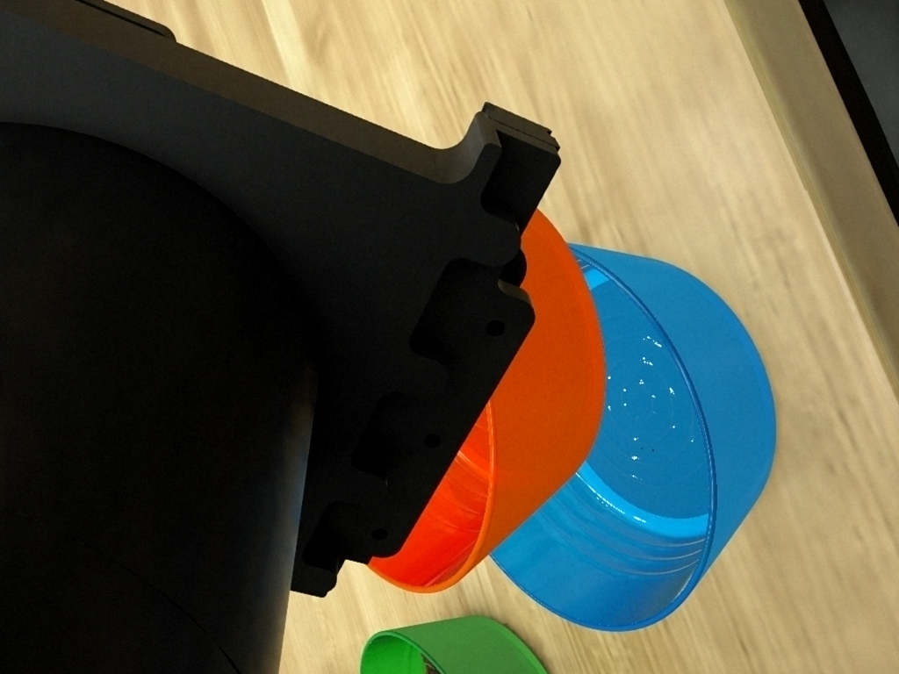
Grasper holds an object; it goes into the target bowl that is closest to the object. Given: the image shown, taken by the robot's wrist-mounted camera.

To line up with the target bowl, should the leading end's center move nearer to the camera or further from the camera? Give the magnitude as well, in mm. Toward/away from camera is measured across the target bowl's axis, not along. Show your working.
Leading end at (491, 339), target bowl at (541, 436)
Gap along the axis ≈ 4.4 mm
Pushed straight in, it lands at (502, 336)
Its miss has a component of 5.6 px further from the camera
Scale that way ≈ 2.06 px/mm
Offset = 5.6 / 2.06 = 2.7 mm
Final answer: Nearer, 2.7 mm

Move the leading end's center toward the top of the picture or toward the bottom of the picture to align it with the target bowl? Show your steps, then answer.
Leading end at (491, 339), target bowl at (541, 436)
Gap along the axis ≈ 4.4 mm
Pushed straight in, it lands at (502, 336)
Its miss has a component of 107.1 px toward the top of the picture
Scale that way ≈ 3.31 px/mm
Offset = 107.1 / 3.31 = 32.4 mm
Final answer: Down

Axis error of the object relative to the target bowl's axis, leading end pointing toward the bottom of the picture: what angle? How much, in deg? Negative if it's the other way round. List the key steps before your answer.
Leading end at (491, 339)
10 mm back along its center line: (465, 347)
If it were straight, that would be at (465, 346)
The difference has a component of 0.3 px toward the bottom of the picture
At about 3.37 px/mm, that's 0.3 / 3.37 = 0.1 mm
Its rear end leans asin(0.1 / 10) = 1° that way, so its leading end points toward the top of the picture
Final answer: -1
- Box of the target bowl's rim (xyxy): [429, 245, 706, 626]
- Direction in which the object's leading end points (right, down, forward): [0.80, -0.22, 0.56]
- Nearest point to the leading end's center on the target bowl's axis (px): (530, 440)
